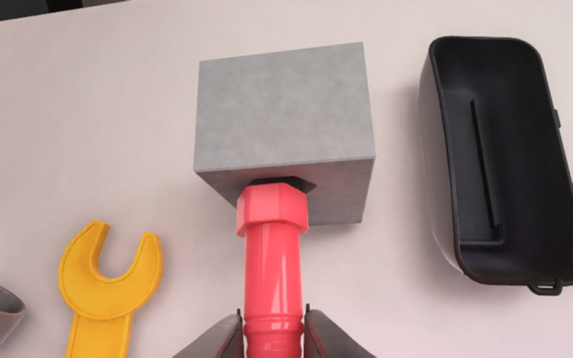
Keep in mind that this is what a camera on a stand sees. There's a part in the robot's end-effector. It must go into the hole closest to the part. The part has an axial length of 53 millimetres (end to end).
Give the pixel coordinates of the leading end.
(271, 197)
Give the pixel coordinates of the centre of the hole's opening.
(279, 188)
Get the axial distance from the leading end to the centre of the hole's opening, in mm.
3.4
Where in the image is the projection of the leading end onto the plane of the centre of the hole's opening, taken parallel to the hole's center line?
(271, 186)
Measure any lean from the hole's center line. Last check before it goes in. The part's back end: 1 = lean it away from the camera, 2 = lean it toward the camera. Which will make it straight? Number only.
1
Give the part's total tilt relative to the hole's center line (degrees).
9
